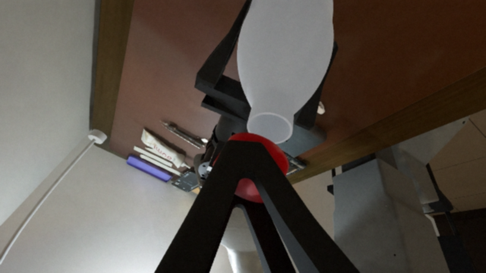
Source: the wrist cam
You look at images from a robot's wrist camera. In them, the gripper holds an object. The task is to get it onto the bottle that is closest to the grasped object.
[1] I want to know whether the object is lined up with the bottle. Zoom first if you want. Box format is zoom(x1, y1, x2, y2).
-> zoom(200, 50, 340, 190)
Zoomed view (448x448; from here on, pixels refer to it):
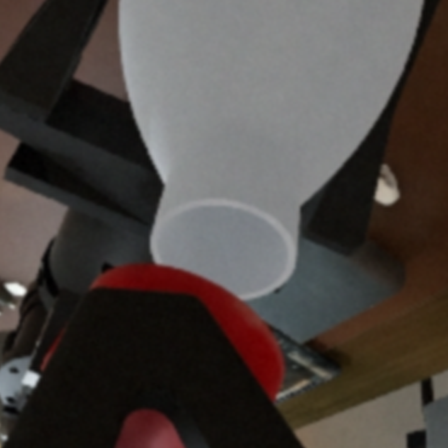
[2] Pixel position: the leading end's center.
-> [181, 340]
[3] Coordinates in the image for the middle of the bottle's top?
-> [221, 254]
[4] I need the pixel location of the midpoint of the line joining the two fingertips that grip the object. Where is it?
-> [131, 357]
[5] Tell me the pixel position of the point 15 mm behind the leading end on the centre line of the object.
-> [139, 422]
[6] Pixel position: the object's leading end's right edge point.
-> [282, 381]
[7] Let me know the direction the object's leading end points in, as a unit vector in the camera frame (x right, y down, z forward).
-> [0.42, -0.67, 0.61]
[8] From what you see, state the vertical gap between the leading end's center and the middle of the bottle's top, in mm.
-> 20.3 mm
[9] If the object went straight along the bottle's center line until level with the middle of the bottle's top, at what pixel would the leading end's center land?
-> [203, 242]
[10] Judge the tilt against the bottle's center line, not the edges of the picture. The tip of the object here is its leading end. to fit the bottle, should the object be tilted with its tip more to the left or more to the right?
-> left
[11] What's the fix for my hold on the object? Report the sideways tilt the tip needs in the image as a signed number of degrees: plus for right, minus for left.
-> -12°
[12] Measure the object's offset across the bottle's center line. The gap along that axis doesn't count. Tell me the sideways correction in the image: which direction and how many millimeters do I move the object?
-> Right, 3.3 mm
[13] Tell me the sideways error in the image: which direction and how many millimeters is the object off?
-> Left, 3.3 mm
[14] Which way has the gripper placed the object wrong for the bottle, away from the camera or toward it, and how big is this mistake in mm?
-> Toward the camera, 2.0 mm.
